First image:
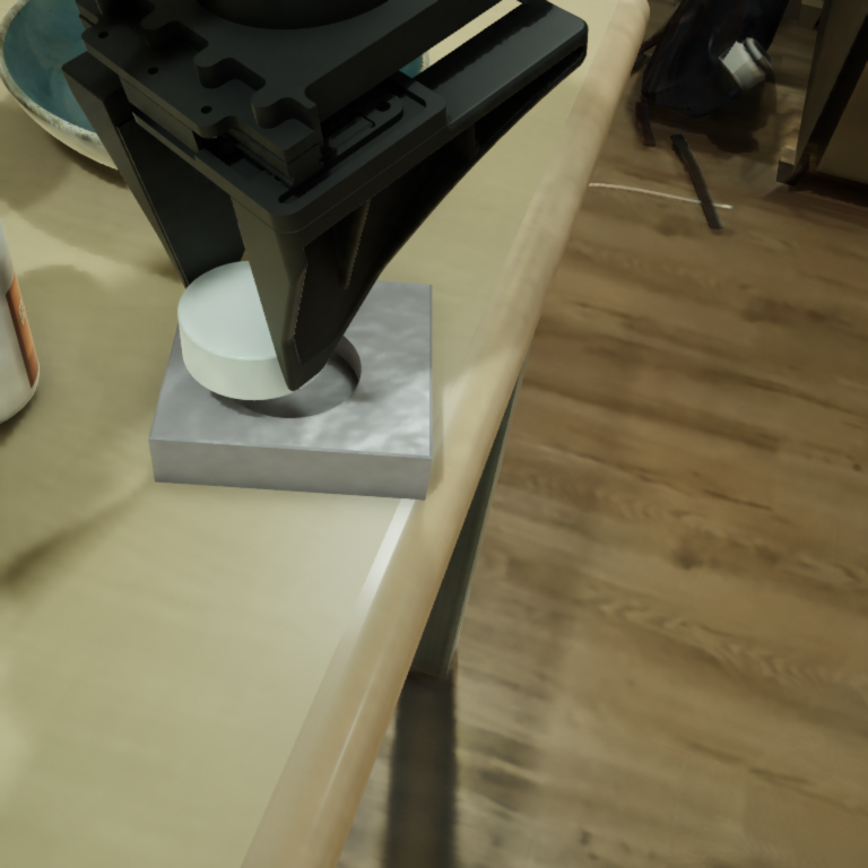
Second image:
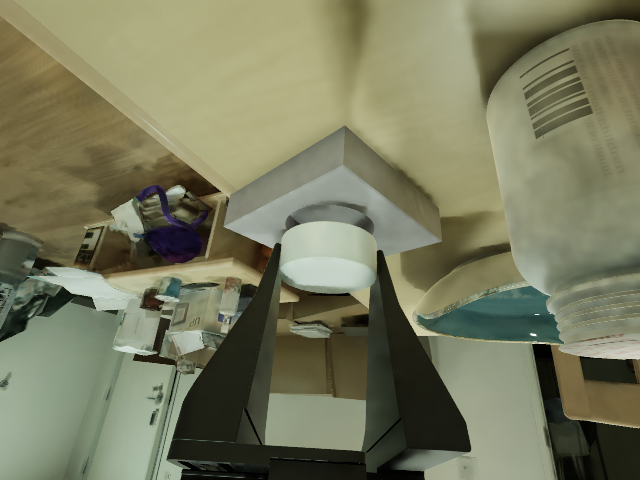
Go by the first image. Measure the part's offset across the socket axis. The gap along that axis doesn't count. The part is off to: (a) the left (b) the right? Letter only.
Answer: a

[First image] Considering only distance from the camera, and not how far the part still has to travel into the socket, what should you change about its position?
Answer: Move it farther from the camera

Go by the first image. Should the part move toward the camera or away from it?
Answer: away
